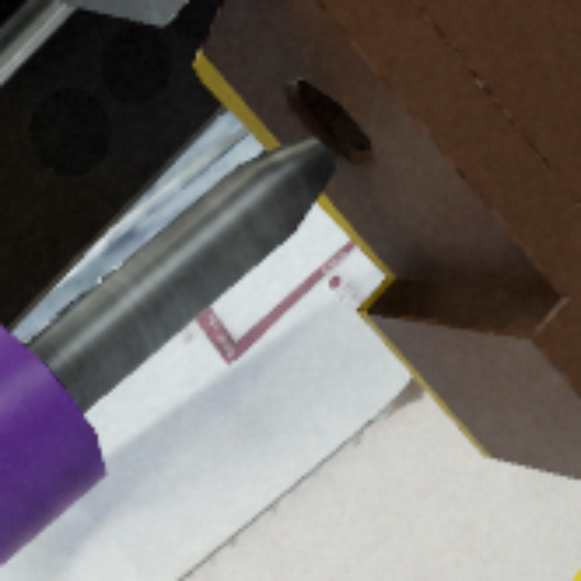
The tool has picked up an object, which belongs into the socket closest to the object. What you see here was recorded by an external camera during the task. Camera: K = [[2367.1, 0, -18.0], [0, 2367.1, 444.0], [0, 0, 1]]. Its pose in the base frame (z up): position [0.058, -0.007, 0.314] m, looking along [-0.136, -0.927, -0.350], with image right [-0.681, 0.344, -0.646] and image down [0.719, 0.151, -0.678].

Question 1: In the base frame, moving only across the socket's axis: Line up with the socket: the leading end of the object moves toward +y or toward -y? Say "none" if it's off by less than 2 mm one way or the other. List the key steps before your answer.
Move to the right ≈ -1.2 mm, along [0.00, 0.37, -0.93]
Move away from the viewer ≈ -3.3 mm, along [0.00, -0.93, -0.37]
y: -1.2 × 0.37 + -3.3 × -0.93 = 2.6 mm
Final answer: +y
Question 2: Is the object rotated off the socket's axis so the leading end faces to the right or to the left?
right
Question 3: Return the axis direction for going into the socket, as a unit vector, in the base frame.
[-1.00, 0.00, 0.00]
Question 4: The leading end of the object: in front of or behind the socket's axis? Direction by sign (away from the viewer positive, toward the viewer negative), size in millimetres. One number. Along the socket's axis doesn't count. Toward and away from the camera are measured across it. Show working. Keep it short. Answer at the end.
Leading end at (321, 152), socket at (329, 121)
Gap along the axis ≈ 1.1 mm
Pushed straight in, it lands at (330, 142)
Its miss has a component of 13.8 px away from the viewer
Scale that way ≈ 4.23 px/mm
Offset = 13.8 / 4.23 = 3.3 mm
Final answer: 3.3
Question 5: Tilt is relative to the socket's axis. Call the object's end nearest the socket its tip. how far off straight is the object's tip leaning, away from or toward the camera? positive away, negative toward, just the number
+4°
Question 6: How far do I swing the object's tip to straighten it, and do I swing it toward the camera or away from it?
4°, toward the camera
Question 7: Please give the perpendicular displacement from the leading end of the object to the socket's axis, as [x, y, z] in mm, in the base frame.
[0.0, 2.6, 2.3]
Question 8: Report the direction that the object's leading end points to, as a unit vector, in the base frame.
[-0.99, -0.03, -0.12]
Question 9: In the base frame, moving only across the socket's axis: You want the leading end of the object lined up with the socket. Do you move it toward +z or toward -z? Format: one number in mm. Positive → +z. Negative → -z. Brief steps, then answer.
Move to the right ≈ -1.2 mm, along [0.00, 0.37, -0.93]
Move away from the viewer ≈ -3.3 mm, along [0.00, -0.93, -0.37]
z: -1.2 × -0.93 + -3.3 × -0.37 = 2.3 mm
Final answer: 2.3
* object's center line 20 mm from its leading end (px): (135, 310)
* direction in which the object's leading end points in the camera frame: [0.74, -0.63, 0.21]
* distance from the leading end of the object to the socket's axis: 3.5 mm
